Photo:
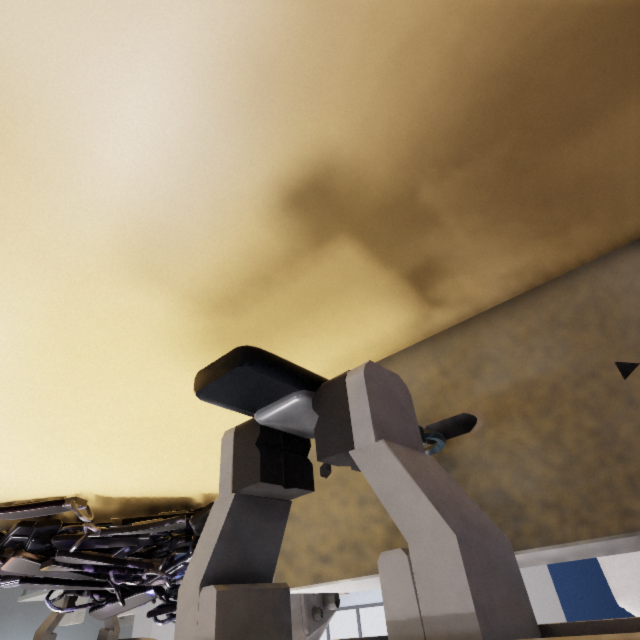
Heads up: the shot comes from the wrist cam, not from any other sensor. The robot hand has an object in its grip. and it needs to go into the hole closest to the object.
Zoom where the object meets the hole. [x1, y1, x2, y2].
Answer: [340, 360, 500, 520]
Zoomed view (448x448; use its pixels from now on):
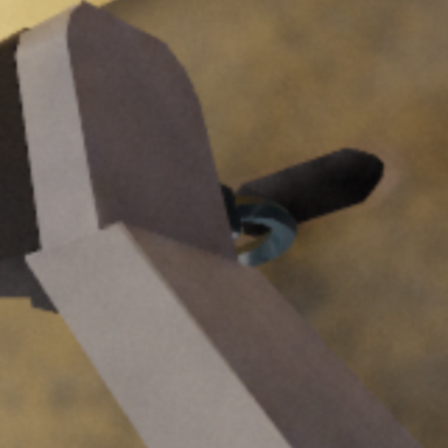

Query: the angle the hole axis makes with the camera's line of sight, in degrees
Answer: 28.8°

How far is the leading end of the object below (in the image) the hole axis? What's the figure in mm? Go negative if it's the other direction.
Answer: +9.7

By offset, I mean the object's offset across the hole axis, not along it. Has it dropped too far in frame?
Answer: Yes

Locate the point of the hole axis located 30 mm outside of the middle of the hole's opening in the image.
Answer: (171, 123)

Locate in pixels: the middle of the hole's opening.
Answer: (300, 192)

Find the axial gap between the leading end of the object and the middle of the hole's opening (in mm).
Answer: 2.3 mm

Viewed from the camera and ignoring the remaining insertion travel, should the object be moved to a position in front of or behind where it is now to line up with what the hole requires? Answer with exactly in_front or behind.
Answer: in_front

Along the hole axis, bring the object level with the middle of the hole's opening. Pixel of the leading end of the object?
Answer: (261, 262)

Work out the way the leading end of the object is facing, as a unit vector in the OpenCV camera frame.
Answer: [0.65, 0.39, 0.65]

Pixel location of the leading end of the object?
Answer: (252, 258)

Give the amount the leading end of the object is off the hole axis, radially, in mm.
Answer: 9.8 mm
